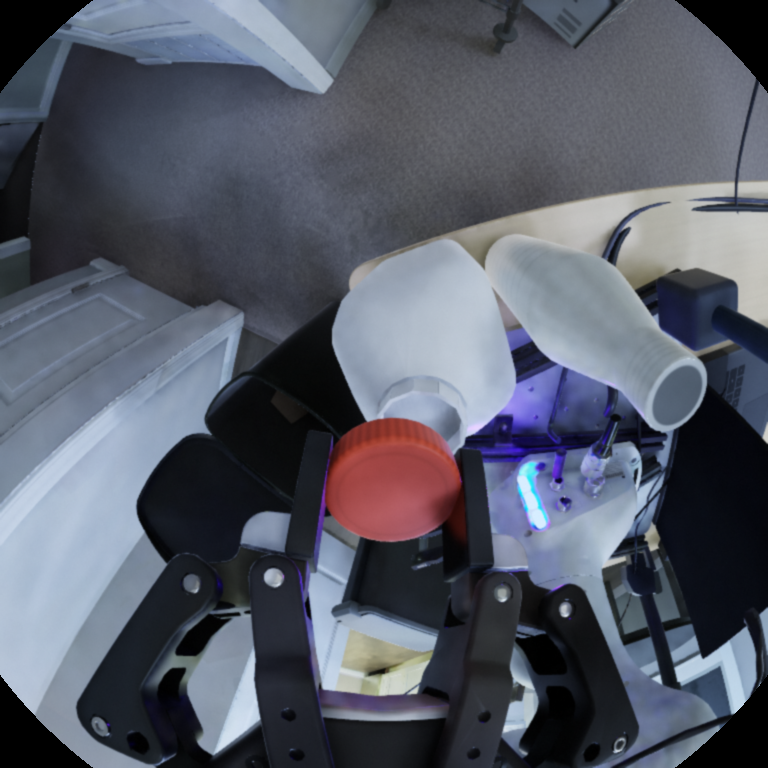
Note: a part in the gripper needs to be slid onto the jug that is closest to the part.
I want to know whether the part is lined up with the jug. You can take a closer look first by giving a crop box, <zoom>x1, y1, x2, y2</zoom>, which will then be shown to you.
<zoom>310, 280, 570, 540</zoom>
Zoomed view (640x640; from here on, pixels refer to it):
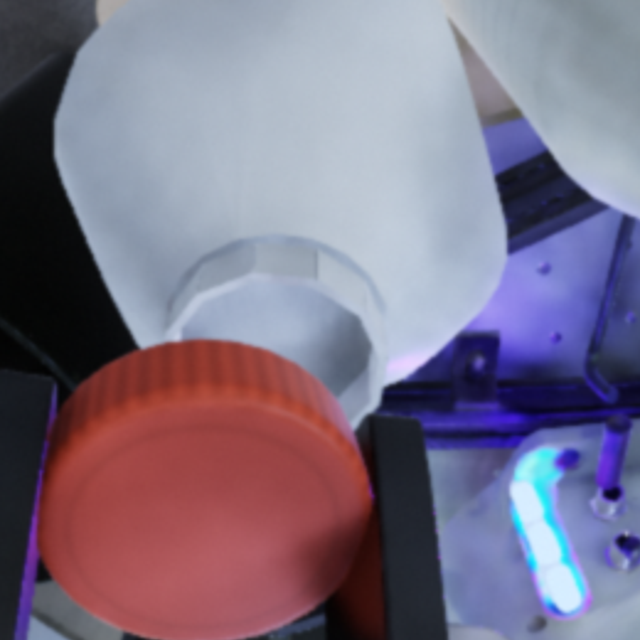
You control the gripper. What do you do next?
Tilt the part's back end 8.7° left and 7.3° to the far side, pivoting on its leading end. Shift the part 8.3 mm right. Then guide it straight on.
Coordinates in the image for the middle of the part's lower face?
(199, 471)
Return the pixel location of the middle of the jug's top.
(274, 373)
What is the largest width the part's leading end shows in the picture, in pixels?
310 px
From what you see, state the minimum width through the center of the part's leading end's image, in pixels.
246 px
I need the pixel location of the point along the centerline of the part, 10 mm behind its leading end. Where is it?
(202, 521)
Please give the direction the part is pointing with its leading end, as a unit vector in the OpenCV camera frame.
[-0.02, -0.37, 0.93]
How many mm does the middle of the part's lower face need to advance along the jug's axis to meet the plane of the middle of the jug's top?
22.7 mm
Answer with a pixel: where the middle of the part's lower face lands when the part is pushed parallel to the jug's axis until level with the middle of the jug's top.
(219, 367)
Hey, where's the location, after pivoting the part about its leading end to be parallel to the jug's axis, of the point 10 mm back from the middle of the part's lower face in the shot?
(189, 528)
